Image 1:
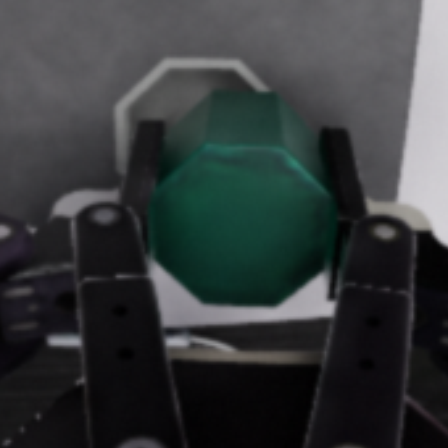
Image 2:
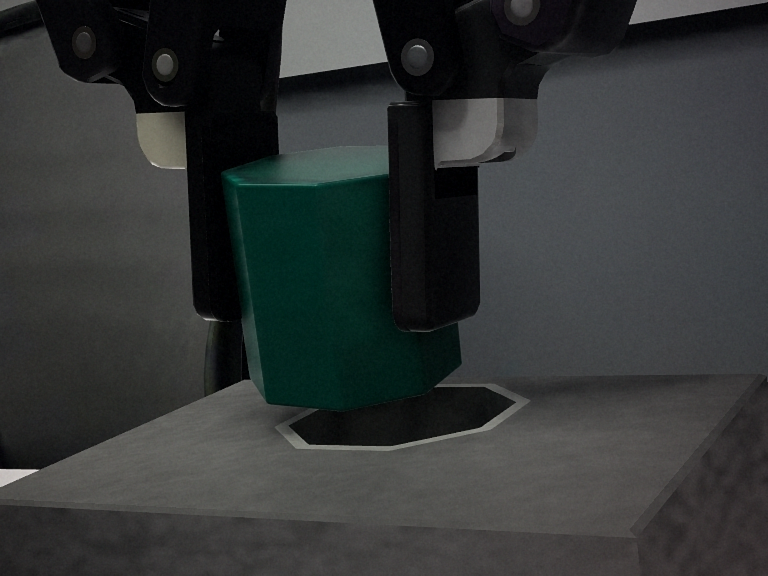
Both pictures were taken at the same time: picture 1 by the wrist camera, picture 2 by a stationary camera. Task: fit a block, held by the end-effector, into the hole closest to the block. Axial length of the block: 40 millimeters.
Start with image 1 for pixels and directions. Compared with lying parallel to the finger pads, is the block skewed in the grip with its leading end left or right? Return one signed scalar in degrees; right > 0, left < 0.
1

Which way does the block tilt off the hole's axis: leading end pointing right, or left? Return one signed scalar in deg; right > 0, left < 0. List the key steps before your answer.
Leading end at [241, 161]
30 mm back along its center line: [240, 212]
If it were straight, that would be at [252, 225]
The difference has a component of 10.0 px left
At about 4.66 px/mm, that's 10.0 / 4.66 = 2.1 mm
Its back end leans asin(2.1 / 30) = 4° that way, so its leading end points right
So: 4

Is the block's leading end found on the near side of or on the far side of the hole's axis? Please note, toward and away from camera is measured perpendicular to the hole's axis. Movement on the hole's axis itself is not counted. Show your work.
Image 1: leading end at [241, 161], hole at [200, 139]
Image 2: leading end at [355, 372], hole at [401, 414]
Let g be the gap along the axis, d the offset away from image 1's camera, and s the offset to the right in image 1
s ≈ 9.7 mm
In image 1 it looks 6.2 mm out along the axis: 0.44 g + 0.9 d - 0.05 s = 6.2
In image 2 it looks 8.7 mm out along the axis: 0.97 g + 0.22 d + 0.09 s = 8.7
Solving: g = 7.2 mm, d = 3.9 mm
So: Far side

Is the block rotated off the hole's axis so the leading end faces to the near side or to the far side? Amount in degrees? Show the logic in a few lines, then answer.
If it were straight, the block would be seen about 28° from end-on
It's seen about 22° from end-on
Its back end leans 28 - 22 = 6° to the near side, so its leading end points to the far side
So: 6° to the far side
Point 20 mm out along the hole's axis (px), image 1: [202, 176]
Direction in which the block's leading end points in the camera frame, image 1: [0.01, -0.32, 0.95]
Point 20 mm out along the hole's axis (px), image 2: [387, 305]
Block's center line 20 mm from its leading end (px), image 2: [343, 269]
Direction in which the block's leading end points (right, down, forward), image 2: [0.10, 0.96, 0.27]
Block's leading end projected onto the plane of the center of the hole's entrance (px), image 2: [360, 410]
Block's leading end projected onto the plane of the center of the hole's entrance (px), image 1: [239, 148]

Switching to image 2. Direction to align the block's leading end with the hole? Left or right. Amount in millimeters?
7.4 mm right

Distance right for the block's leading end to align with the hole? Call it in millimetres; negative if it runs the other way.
7.4
